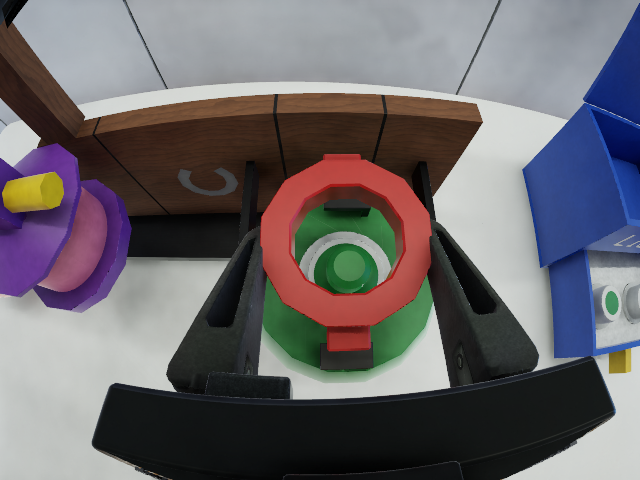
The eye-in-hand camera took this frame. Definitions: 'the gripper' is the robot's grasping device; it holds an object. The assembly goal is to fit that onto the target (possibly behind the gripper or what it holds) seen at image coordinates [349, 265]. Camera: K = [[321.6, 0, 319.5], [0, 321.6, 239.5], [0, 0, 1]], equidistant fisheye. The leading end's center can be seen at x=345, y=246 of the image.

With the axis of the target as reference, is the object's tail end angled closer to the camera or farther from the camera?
closer

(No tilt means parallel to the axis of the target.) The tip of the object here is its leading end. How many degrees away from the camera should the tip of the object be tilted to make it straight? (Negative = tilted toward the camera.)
-3°

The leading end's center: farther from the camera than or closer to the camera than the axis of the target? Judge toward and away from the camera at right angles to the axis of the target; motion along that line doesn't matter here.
farther

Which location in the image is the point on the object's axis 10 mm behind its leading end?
x=346, y=239

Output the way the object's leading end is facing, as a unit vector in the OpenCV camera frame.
[0.02, 0.27, 0.96]

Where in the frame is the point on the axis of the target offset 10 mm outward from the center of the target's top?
x=351, y=259

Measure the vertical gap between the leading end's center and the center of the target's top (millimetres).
17

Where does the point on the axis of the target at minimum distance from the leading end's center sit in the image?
x=353, y=254

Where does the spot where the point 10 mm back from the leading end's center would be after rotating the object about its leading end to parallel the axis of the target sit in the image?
x=347, y=238

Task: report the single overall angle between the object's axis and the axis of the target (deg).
3

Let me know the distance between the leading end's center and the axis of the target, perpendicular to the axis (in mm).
4
